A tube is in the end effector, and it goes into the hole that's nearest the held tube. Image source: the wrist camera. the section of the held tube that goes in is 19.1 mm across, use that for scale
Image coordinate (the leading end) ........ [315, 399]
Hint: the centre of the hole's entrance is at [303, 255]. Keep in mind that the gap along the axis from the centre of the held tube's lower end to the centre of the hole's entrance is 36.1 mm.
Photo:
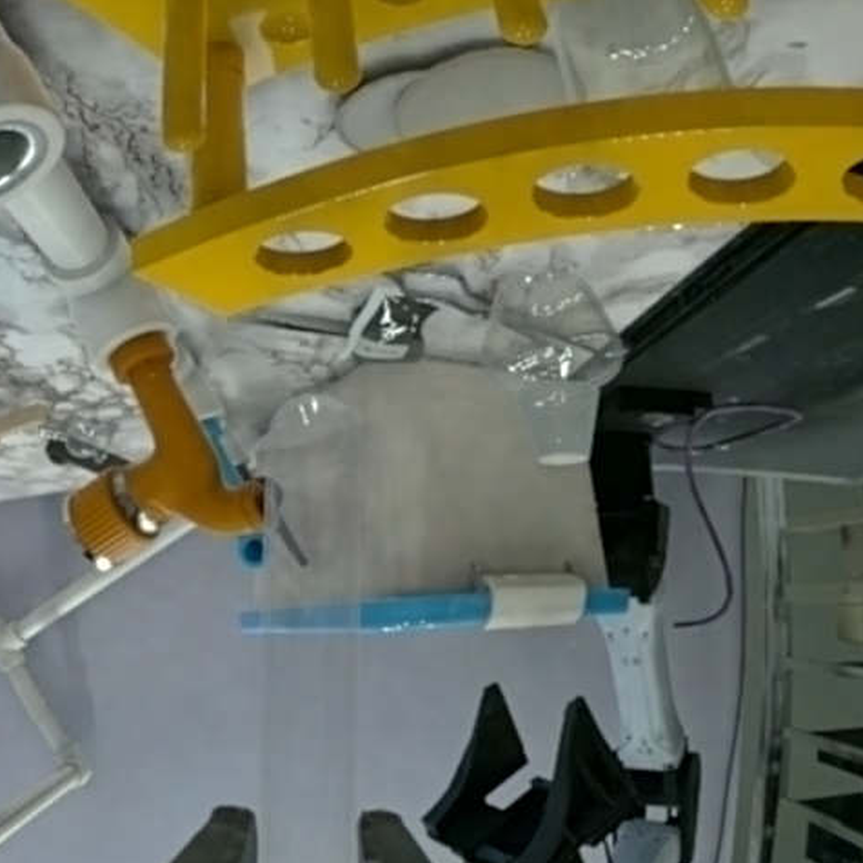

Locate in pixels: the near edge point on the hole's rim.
[301, 232]
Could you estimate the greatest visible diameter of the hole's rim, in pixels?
98 px
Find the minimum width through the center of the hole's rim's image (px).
42 px
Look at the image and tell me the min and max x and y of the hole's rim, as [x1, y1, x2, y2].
[254, 232, 351, 275]
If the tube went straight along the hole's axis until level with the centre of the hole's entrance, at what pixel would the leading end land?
[305, 255]
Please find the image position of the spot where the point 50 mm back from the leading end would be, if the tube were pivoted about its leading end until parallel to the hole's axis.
[331, 625]
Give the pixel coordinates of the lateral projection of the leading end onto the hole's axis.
[313, 398]
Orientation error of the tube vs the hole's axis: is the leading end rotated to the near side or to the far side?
far side
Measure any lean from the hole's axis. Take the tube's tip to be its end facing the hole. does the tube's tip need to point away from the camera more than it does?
no
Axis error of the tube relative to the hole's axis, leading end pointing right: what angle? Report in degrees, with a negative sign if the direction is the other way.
+4.7
